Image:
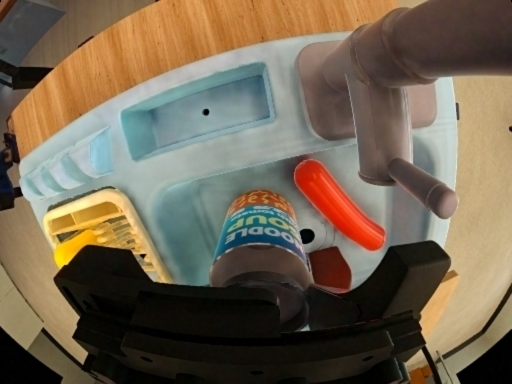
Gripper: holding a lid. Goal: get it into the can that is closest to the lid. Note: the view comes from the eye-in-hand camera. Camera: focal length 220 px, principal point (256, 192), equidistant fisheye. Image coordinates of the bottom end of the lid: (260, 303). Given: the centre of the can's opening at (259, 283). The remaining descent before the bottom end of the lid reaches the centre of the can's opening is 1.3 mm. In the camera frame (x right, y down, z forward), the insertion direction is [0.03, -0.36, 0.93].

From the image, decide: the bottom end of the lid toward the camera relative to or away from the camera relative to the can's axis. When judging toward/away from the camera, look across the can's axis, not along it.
away
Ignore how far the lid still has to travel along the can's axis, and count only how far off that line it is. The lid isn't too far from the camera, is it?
Yes, it is.
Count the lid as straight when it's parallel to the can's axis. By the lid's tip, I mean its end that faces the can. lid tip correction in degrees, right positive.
2
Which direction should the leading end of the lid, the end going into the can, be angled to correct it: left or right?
right
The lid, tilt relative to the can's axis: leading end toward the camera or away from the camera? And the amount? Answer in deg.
toward, 1°
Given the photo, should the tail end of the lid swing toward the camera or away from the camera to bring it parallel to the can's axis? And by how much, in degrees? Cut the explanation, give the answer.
toward, 1°
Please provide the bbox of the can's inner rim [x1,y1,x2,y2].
[210, 244, 308, 313]
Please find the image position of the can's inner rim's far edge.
(258, 313)
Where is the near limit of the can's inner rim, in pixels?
(260, 243)
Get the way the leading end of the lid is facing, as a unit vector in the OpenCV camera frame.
[0.00, -0.37, 0.93]
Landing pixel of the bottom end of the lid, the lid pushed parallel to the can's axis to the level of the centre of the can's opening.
(260, 301)
